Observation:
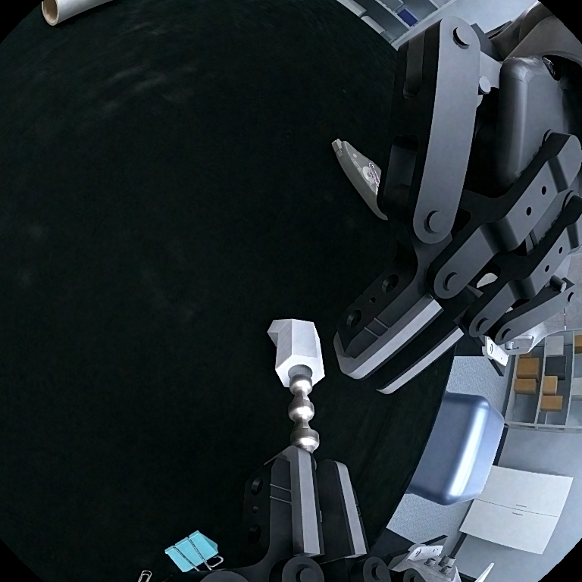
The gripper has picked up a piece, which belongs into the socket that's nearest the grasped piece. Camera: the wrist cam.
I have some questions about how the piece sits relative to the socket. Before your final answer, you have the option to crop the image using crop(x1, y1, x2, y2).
crop(240, 350, 350, 460)
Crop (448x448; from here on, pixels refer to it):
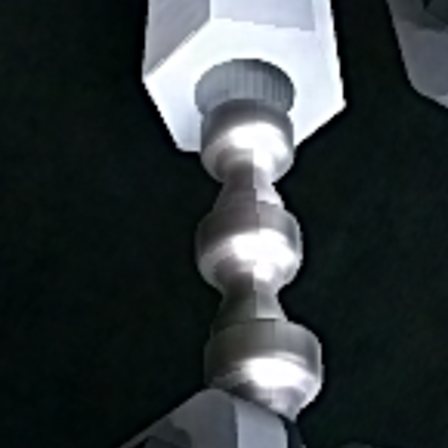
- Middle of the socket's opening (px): [244, 95]
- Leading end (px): [246, 129]
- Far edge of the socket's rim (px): [245, 131]
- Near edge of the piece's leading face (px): [245, 95]
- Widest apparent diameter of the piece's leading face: 94 px
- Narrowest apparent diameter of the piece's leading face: 66 px
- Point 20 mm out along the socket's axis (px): [248, 223]
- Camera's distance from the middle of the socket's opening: 12.7 cm
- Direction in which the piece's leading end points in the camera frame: [0.01, -0.42, 0.91]
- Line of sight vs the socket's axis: 42°
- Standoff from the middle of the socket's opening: 2 mm
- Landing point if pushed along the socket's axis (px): [246, 116]
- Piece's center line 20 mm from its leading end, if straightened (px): [250, 260]
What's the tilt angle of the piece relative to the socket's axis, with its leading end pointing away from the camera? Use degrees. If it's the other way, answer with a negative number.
0
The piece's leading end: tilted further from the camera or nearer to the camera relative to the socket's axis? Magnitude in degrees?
0°
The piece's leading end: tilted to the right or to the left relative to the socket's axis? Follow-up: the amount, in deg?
0°
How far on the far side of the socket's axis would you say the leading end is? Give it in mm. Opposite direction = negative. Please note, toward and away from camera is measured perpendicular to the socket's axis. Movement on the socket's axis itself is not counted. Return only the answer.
3
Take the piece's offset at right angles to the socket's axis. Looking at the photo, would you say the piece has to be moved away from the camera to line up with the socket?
No
